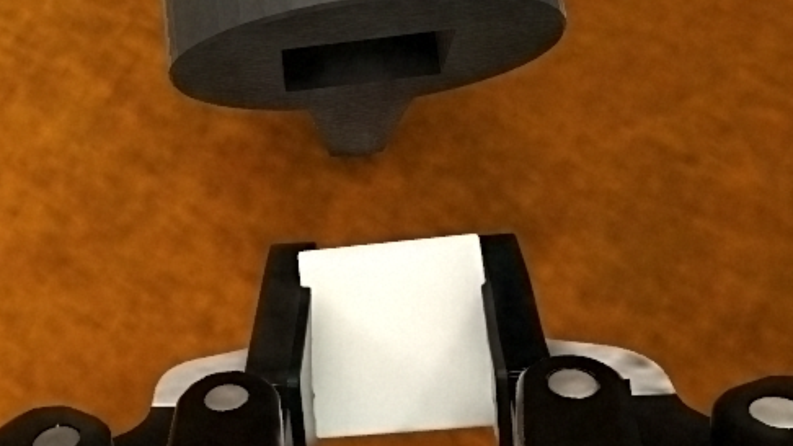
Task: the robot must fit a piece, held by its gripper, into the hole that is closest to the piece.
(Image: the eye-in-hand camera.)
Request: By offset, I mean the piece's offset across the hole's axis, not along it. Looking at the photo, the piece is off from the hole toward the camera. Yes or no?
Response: No

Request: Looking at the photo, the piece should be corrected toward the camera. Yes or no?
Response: Yes

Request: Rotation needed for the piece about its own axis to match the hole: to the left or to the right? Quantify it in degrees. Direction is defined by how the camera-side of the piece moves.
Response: Right, 5 degrees

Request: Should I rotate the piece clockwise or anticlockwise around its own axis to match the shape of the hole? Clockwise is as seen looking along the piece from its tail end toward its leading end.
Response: Clockwise

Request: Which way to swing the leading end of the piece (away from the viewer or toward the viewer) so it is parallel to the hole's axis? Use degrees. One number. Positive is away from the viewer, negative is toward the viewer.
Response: -1

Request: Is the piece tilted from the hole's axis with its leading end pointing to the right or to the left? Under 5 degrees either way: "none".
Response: none
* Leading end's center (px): [390, 250]
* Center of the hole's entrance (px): [364, 62]
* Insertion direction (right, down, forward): [-0.09, -0.96, 0.25]
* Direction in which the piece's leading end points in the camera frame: [-0.08, -0.96, 0.26]
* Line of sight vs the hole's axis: 75 degrees

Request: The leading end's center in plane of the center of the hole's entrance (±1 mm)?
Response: No
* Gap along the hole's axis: 27.9 mm
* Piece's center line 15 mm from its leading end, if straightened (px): [405, 357]
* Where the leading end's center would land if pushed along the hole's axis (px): [366, 66]
